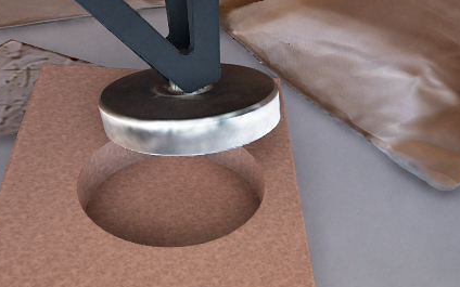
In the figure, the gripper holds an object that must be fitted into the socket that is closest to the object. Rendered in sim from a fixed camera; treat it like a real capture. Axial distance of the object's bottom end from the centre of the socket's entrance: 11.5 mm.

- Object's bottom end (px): [196, 120]
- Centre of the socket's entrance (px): [175, 180]
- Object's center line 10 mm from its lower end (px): [192, 97]
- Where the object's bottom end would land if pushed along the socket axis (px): [197, 142]
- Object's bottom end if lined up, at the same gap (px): [173, 158]

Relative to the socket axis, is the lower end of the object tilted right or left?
Right

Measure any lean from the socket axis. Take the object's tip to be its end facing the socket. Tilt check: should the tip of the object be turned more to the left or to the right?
left

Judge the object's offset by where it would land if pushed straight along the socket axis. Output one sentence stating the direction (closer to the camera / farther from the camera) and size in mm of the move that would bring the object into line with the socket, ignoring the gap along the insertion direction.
Move it 23.7 mm closer to the camera.

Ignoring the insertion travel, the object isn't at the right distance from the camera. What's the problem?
It's too far from the camera.

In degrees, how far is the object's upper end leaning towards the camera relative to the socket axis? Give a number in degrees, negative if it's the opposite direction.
-15

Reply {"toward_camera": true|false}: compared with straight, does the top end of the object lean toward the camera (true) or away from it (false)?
{"toward_camera": false}
